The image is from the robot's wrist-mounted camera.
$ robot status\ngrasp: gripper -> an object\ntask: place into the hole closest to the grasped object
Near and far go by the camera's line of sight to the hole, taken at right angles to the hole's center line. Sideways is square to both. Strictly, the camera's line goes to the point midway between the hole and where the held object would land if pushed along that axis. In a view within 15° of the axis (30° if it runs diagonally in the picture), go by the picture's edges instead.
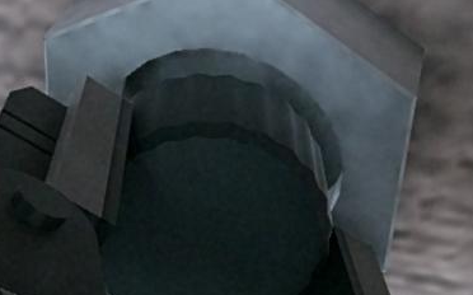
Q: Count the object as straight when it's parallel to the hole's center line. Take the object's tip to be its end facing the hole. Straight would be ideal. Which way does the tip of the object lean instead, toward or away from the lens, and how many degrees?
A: Away from the lens, 11°
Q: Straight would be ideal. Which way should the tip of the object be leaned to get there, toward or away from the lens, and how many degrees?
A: Toward the lens, 11°
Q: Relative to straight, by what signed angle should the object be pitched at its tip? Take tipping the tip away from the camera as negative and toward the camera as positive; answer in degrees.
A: +11°
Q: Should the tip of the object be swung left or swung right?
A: It should be swung right.
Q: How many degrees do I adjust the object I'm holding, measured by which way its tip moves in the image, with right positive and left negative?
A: 11°
